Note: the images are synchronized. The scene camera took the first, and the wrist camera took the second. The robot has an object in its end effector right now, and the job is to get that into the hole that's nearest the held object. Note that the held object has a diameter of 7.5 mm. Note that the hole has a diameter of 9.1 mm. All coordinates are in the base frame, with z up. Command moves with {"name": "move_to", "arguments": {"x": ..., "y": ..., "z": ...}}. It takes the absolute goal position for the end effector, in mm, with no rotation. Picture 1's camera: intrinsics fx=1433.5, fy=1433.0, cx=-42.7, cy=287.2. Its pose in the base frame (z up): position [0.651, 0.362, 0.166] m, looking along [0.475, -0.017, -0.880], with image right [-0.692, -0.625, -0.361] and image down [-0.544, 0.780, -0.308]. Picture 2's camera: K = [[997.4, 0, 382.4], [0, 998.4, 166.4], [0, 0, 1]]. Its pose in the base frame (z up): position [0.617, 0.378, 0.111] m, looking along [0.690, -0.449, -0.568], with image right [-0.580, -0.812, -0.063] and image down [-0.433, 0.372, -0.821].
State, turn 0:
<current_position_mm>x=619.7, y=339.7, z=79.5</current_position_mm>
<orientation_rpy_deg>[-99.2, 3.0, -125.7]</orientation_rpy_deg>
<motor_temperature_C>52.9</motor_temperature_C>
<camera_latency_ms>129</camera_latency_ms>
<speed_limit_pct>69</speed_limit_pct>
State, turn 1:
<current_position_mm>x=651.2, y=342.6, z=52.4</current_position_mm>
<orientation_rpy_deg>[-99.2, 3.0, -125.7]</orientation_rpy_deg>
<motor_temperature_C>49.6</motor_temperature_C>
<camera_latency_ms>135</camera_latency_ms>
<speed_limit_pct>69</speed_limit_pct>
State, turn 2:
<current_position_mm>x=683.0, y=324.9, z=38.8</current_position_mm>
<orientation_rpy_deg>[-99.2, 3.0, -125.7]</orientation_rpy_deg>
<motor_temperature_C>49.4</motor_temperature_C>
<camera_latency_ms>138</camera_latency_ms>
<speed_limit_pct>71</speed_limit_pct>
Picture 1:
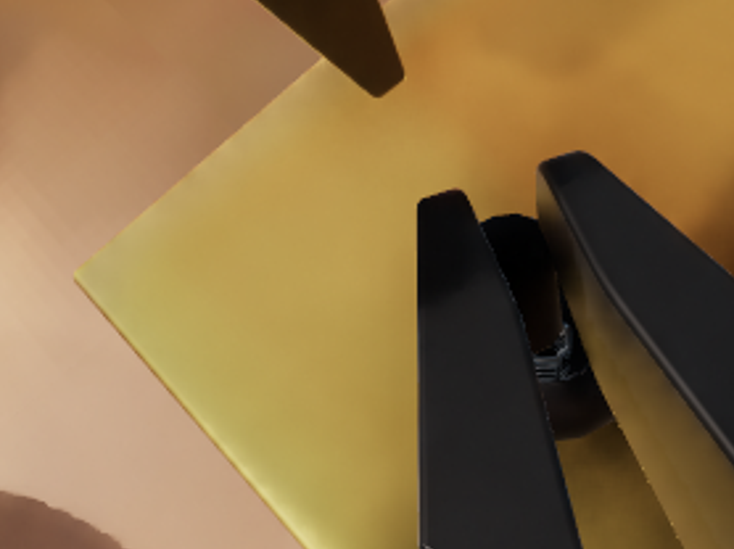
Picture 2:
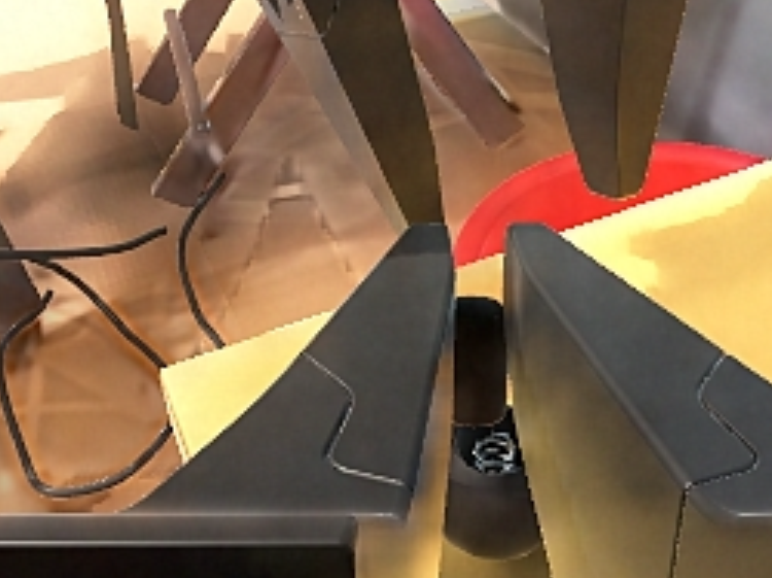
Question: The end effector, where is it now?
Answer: x=683.0, y=324.9, z=38.8
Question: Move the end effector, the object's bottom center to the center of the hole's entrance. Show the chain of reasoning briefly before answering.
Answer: Now at x=683.0, y=324.9, z=38.8
Move by x=-1.6, y=-1.9, z=-4.5
x: 683.0 - 1.6 = 681.4
y: 324.9 - 1.9 = 323.0
z: 38.8 - 4.5 = 34.3
So: {"name": "move_to", "arguments": {"x": 681.4, "y": 323.0, "z": 34.3}}
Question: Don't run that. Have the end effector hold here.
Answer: {"name": "move_to", "arguments": {"x": 683.0, "y": 324.9, "z": 38.8}}
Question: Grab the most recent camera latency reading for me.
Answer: 138 ms
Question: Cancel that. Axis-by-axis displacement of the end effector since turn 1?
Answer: x=31.8, y=-17.7, z=-13.6
